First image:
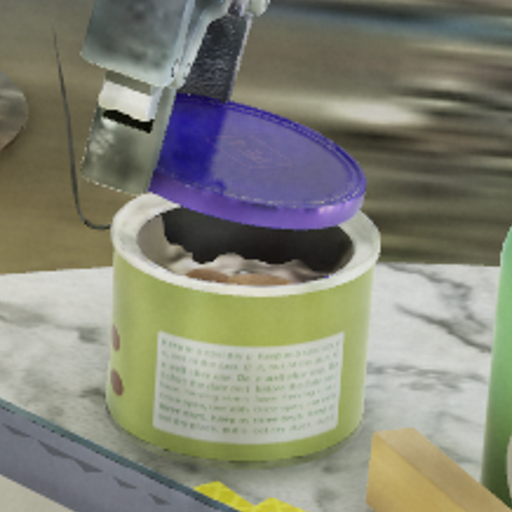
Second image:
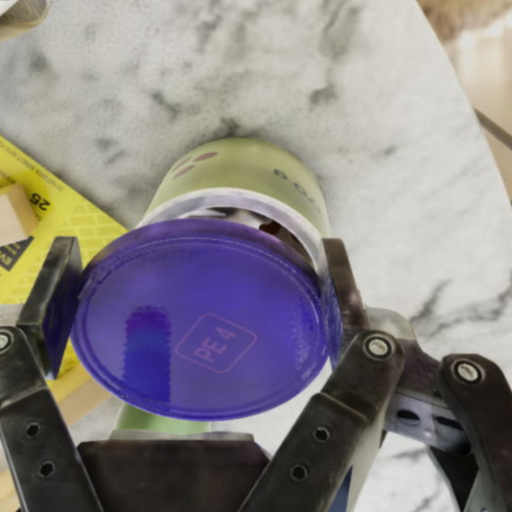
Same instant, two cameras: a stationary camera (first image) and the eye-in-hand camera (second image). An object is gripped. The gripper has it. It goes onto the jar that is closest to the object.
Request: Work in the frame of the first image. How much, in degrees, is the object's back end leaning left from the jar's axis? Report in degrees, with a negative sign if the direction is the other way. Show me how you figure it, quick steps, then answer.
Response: Leading end at [228, 169]
10 mm back along its center line: [236, 140]
If it were straight, that would be at [229, 140]
The difference has a component of 6.4 px right
At about 3.2 px/mm, that's 6.4 / 3.2 = 2.0 mm
Its back end leans asin(2.0 / 10) = 12° that way, so its leading end points left
Answer: -12
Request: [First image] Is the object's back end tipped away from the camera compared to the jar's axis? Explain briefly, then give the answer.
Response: If it were straight, the object would be seen about 67° from end-on
It's seen about 70° from end-on
Its back end leans 70 - 67 = 3° away from the camera, so its leading end points toward the camera
Answer: yes
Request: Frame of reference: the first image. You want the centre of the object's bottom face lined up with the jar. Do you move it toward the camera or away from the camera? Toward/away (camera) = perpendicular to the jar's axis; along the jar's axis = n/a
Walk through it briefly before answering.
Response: The first image: leading end at [228, 169], jar at [246, 231]
The second image: leading end at [200, 320], jar at [226, 295]
Let g be the gap along the axis, d the offset away from the first image's camera, and s the offset to the right in the first image
s ≈ -6.7 mm
In the first image it looks 19.0 mm out along the axis: 0.91 g + 0.41 d = 19.0
In the second image it looks -7.0 mm across the axis (right is positive): 0.91 d + 0.4 s = -7.0
Solving: g = 23.0 mm, d = -4.7 mm
Answer: away
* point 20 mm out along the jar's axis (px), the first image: [249, 173]
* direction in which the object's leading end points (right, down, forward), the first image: [-0.25, 0.90, 0.36]
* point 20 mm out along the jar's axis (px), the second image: [220, 329]
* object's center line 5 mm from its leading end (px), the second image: [200, 332]
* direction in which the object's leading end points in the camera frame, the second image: [0.04, -0.46, 0.89]
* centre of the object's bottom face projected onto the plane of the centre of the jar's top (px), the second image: [209, 282]
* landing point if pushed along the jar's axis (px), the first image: [224, 235]
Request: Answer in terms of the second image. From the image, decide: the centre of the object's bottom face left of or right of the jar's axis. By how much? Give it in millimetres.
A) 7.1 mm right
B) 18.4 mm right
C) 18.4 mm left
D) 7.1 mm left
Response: D
